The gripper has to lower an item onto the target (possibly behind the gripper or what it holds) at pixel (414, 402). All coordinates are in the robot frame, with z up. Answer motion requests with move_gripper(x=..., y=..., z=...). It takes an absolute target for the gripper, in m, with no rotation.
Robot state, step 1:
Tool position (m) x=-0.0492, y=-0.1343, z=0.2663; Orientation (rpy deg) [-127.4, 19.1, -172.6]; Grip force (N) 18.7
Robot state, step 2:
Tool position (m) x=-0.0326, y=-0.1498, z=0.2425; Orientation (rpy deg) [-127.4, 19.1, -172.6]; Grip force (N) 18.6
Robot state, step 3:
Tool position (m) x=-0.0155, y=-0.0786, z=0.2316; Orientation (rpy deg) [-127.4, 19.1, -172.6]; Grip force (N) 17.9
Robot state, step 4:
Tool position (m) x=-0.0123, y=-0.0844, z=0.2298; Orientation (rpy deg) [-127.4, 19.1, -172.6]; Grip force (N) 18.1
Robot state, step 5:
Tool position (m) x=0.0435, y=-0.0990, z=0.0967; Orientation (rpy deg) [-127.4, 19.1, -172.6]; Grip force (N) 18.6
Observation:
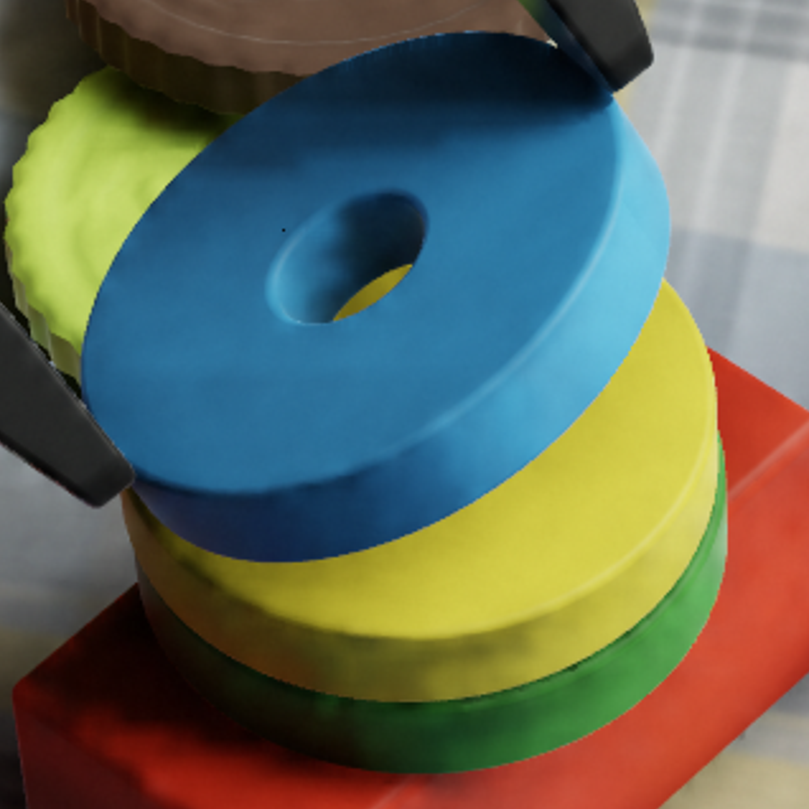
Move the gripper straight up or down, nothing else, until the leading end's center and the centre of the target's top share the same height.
move_gripper(x=0.0435, y=-0.0990, z=0.0862)

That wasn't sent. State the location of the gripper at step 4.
x=-0.0123, y=-0.0844, z=0.2298

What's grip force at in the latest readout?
18.6 N

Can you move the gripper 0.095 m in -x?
move_gripper(x=-0.0515, y=-0.0990, z=0.0967)
